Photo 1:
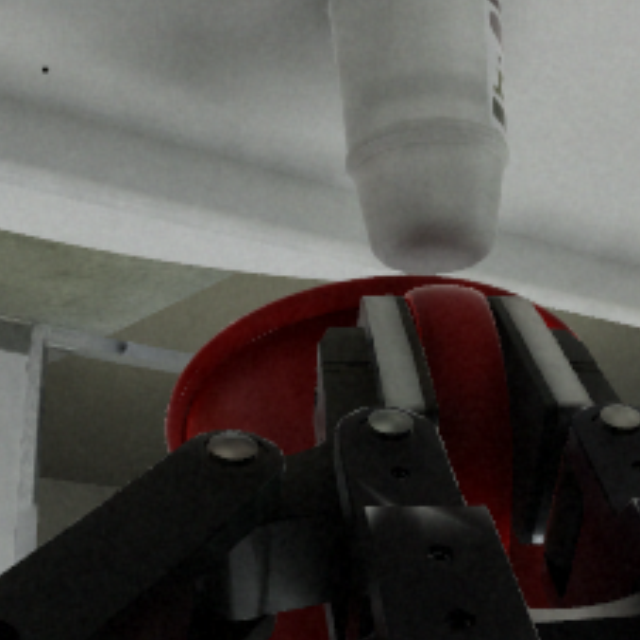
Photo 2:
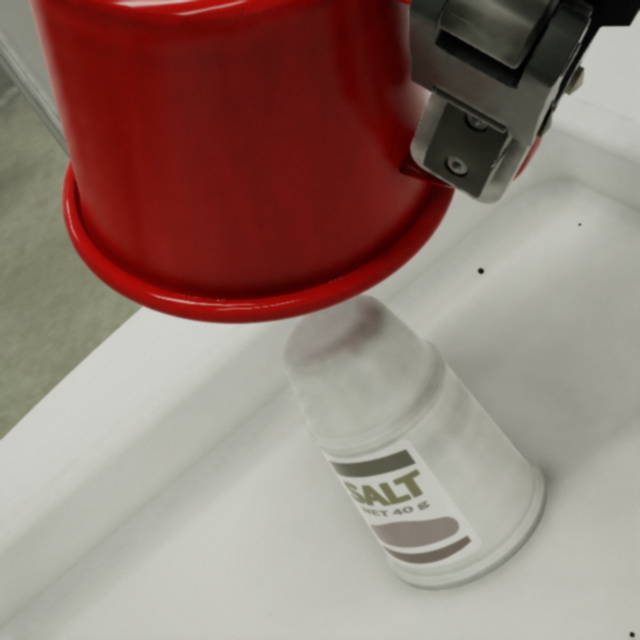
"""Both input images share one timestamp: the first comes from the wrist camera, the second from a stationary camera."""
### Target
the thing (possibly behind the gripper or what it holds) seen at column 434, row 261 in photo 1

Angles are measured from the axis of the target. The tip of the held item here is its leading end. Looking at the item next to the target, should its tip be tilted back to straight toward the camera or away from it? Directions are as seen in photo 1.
Its tip should be tilted back toward the camera.
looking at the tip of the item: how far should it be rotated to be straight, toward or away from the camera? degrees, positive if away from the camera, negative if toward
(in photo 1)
-27°
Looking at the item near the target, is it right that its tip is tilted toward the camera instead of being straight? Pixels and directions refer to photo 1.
No
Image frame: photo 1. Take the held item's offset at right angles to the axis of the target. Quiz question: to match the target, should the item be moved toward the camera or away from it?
Toward it
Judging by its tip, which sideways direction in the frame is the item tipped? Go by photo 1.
Left
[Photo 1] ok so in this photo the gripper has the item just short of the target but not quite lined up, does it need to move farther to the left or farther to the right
farther to the right
